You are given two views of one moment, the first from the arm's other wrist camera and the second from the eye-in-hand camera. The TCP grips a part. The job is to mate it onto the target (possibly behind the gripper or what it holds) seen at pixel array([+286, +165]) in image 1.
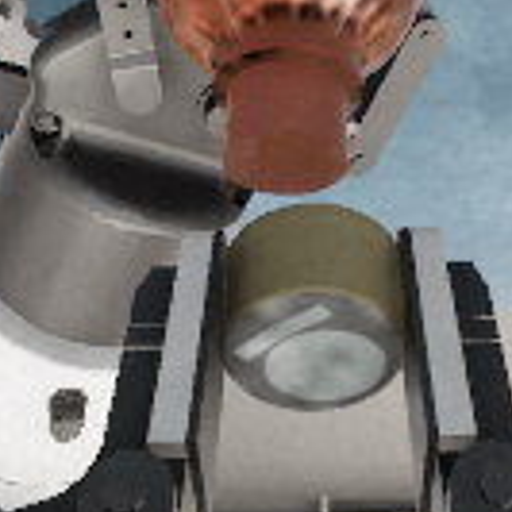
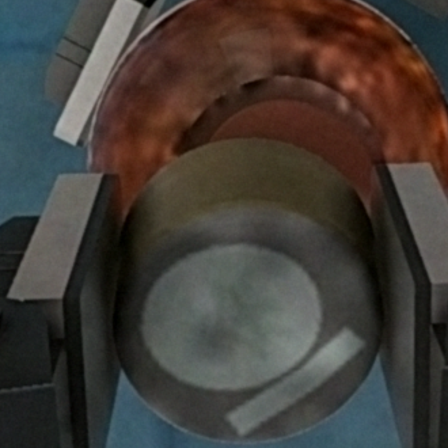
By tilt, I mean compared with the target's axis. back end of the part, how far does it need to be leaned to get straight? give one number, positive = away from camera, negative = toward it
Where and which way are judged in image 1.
+18°
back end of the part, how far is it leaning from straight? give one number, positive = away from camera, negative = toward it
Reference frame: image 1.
-18°
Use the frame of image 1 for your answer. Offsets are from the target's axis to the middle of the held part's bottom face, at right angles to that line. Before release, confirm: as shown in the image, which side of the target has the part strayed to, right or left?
Right
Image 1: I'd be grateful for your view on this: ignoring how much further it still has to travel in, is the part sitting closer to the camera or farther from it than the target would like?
closer
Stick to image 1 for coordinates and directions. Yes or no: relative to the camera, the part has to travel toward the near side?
No
